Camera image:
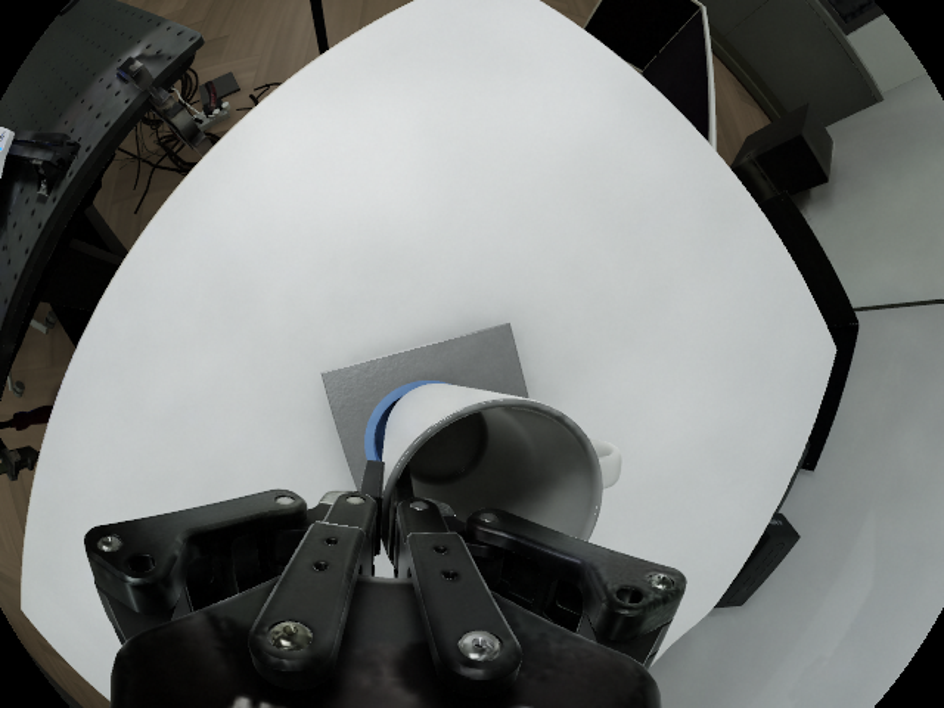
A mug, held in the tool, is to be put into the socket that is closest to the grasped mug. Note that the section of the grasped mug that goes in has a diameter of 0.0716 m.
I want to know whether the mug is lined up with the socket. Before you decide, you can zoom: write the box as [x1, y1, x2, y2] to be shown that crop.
[290, 310, 550, 570]
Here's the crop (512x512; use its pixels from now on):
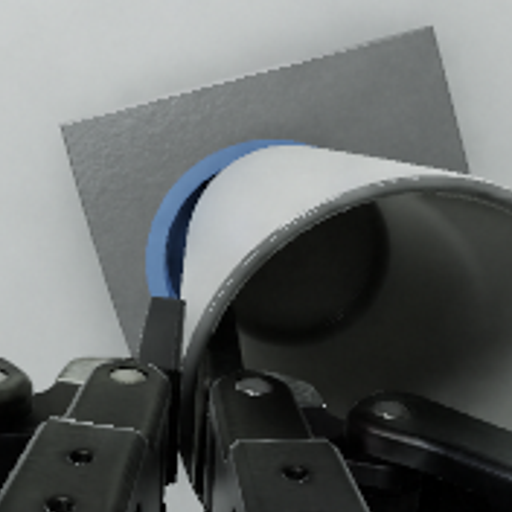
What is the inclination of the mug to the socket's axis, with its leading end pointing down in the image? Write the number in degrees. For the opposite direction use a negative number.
-2.2
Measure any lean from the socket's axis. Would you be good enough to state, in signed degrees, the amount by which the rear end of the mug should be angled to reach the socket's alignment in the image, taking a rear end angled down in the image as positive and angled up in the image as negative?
-2.2°
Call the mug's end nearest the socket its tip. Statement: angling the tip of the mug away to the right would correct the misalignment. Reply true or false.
true
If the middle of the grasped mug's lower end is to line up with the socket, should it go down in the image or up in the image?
Down
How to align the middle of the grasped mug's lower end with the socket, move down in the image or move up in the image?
Down
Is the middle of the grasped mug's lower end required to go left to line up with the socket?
Yes
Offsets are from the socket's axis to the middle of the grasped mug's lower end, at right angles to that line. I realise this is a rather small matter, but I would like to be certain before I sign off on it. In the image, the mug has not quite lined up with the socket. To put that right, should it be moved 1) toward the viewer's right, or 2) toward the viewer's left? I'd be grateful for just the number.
2
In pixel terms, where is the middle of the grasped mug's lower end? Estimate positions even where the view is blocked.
[289, 246]
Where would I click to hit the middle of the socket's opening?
[273, 265]
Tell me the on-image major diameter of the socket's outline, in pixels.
216
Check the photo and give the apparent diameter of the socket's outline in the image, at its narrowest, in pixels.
208
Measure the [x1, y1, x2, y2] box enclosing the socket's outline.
[163, 157, 379, 366]
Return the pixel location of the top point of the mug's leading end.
[289, 144]
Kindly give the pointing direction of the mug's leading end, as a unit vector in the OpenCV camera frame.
[-0.26, -0.02, 0.96]
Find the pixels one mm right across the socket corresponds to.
2.9
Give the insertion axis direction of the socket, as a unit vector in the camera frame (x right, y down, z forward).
[-0.19, 0.02, 0.98]
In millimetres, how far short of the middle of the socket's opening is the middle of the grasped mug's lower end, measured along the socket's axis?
Unclear from nearly end-on: probably 0 to 27 mm. A look from the side would help.
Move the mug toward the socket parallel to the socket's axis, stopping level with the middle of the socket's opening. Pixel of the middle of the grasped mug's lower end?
[288, 243]
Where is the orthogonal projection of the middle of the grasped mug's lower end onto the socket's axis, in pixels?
[274, 268]
